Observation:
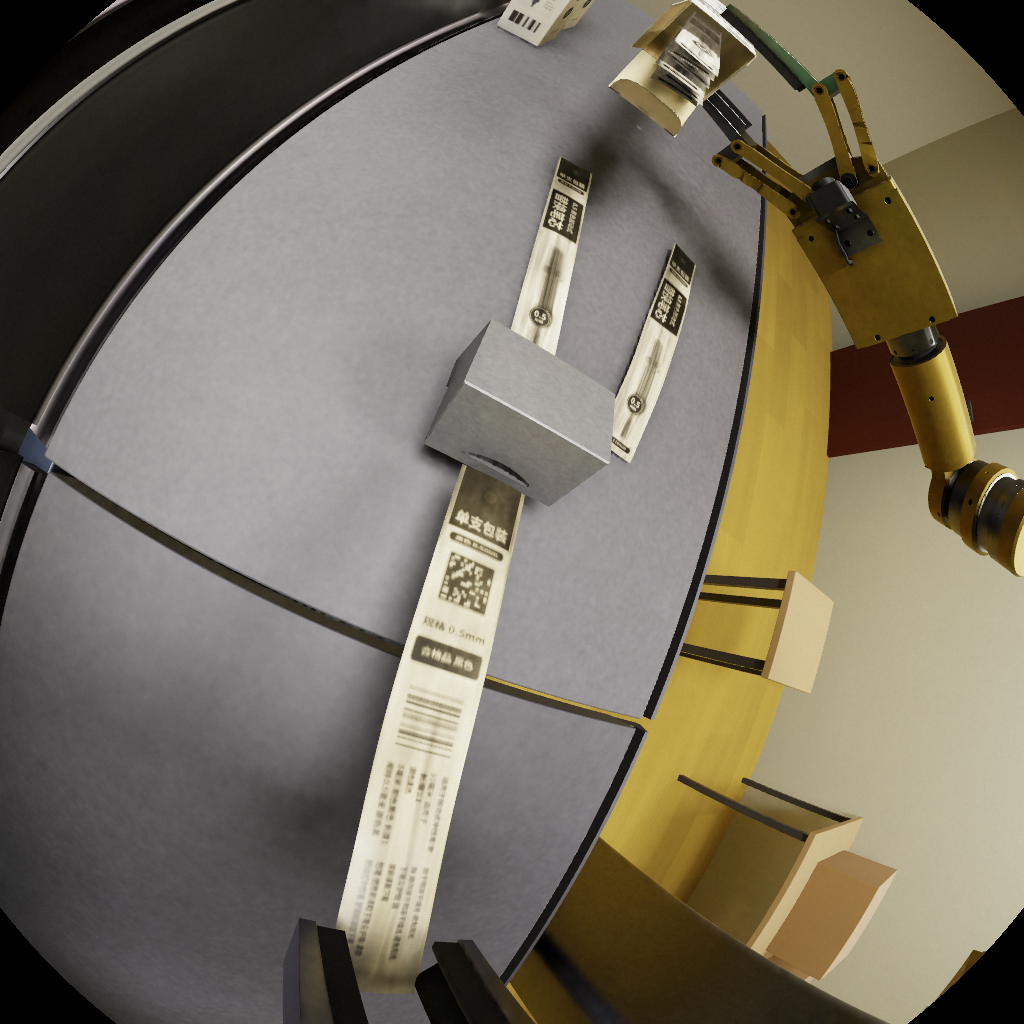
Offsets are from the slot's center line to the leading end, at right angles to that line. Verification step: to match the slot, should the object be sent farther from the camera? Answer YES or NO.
YES
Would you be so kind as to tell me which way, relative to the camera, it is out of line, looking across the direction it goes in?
Toward the camera
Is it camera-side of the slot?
Yes.
